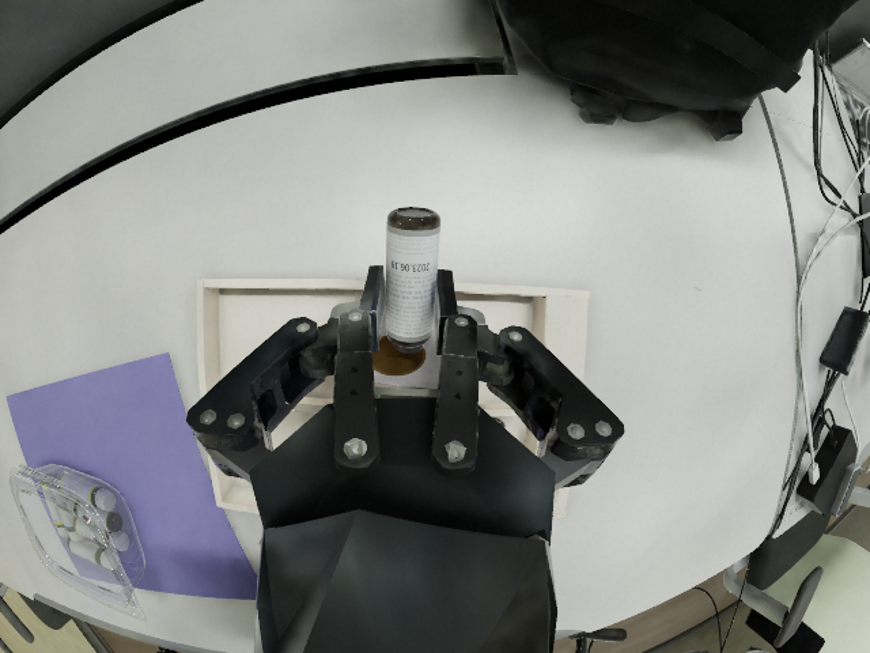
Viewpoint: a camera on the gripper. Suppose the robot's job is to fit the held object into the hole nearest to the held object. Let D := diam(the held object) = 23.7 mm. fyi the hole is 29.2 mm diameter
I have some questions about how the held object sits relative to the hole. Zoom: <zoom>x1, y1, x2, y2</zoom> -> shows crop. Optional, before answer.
<zoom>270, 220, 530, 480</zoom>
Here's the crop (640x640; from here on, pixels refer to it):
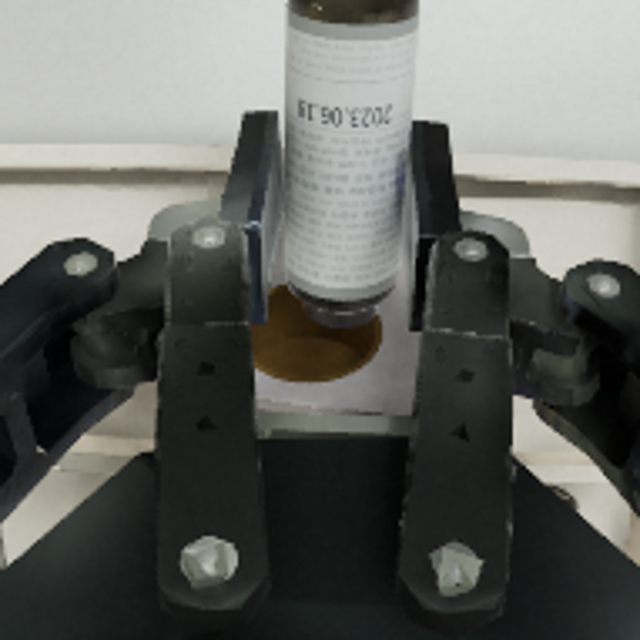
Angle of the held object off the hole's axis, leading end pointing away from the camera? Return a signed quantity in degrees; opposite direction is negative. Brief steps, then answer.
If it were straight, the held object would be seen about 49° from end-on
It's seen about 55° from end-on
Its rear end leans 55 - 49 = 6° away from the camera, so its leading end points toward the camera
So: -6
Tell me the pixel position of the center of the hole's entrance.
[307, 329]
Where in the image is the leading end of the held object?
[340, 305]
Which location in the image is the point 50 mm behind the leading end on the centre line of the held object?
[349, 80]
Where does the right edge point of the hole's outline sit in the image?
[376, 330]
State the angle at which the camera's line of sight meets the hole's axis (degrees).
48°
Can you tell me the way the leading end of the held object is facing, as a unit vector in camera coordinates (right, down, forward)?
[-0.07, 0.84, 0.53]
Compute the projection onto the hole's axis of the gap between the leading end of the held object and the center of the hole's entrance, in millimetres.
7.0 mm
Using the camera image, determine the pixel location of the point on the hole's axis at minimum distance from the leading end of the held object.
[307, 304]
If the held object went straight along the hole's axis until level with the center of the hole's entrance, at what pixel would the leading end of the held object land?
[339, 330]
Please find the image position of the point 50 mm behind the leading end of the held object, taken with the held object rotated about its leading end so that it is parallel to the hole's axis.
[348, 91]
